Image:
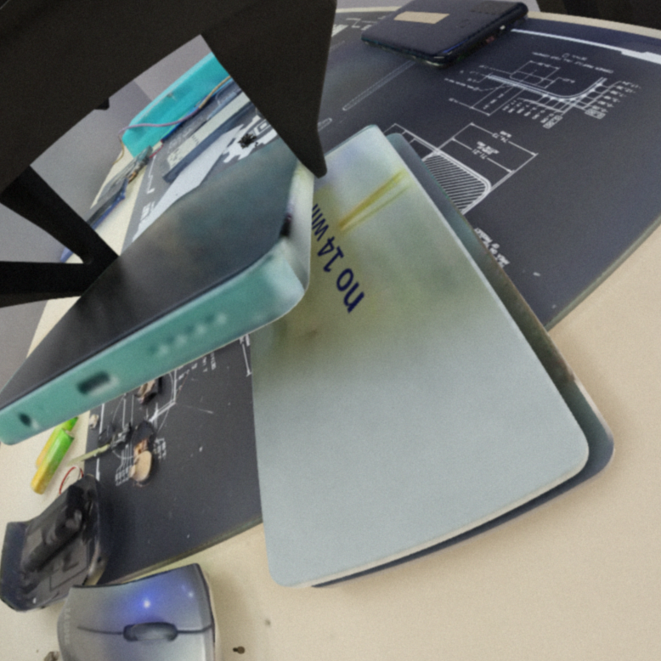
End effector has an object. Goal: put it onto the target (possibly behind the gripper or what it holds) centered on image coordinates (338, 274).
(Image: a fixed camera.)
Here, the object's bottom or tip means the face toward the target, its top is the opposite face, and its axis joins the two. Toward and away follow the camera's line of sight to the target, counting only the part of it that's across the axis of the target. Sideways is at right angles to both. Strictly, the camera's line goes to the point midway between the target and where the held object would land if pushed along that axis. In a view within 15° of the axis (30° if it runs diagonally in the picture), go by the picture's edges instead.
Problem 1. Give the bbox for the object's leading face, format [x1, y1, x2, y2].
[1, 136, 318, 453]

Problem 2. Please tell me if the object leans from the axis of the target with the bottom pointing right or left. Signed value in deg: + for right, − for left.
-11

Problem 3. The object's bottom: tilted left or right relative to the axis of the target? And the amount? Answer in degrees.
11° left

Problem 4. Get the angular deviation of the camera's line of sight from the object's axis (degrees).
80

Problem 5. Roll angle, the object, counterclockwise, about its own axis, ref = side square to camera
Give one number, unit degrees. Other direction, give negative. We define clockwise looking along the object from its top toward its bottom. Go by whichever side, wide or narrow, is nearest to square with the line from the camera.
-23

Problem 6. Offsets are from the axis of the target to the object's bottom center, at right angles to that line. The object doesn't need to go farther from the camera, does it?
No, it doesn't.

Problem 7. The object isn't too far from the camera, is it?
Yes, it is.

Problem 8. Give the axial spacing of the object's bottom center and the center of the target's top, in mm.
28.2

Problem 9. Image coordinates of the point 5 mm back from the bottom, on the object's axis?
(202, 219)

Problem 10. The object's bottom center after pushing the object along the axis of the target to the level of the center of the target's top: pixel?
(263, 283)

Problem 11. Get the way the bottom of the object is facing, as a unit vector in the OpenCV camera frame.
[0.45, 0.81, 0.37]

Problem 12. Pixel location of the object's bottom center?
(210, 232)

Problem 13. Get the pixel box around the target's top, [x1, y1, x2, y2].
[247, 120, 599, 590]

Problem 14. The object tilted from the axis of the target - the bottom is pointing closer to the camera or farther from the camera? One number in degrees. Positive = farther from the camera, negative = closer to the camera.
-11
